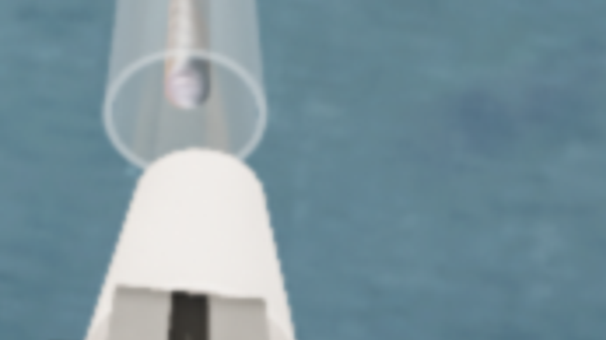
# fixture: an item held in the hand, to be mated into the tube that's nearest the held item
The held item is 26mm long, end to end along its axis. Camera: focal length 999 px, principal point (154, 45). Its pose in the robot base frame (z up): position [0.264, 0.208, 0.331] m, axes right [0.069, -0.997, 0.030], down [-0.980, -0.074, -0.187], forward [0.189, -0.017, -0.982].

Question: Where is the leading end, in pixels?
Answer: (199, 197)

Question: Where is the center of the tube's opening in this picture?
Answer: (184, 118)

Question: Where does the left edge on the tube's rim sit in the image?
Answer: (112, 118)

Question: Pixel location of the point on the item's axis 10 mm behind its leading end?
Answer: (196, 254)

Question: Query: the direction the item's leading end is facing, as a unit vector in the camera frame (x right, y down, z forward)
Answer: [0.07, -0.50, 0.86]

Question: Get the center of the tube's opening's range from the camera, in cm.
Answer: 12.9 cm

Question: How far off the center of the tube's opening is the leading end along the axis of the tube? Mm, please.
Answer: 13 mm

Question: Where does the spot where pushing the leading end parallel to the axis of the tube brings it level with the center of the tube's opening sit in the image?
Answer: (198, 131)

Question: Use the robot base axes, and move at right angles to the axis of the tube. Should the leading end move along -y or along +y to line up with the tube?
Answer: +y

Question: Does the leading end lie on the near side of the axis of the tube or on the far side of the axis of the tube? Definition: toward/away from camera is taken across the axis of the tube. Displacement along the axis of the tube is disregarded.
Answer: far side

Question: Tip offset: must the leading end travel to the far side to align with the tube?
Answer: no

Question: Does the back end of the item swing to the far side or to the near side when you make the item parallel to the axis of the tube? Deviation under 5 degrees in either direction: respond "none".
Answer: none

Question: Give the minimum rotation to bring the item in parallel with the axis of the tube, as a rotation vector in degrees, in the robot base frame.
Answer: [2, -3, 2]

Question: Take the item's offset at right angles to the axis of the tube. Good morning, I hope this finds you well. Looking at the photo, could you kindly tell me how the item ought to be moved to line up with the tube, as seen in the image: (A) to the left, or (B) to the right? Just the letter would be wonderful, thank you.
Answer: A

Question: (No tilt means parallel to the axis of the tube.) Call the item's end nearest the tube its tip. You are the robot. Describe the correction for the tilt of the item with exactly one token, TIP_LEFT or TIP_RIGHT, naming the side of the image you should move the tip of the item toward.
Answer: TIP_LEFT

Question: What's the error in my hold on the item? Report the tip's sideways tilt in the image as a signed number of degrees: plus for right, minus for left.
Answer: 3°

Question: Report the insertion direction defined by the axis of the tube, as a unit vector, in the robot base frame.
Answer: [0.70, 0.00, -0.72]

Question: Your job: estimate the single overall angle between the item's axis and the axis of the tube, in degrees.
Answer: 4
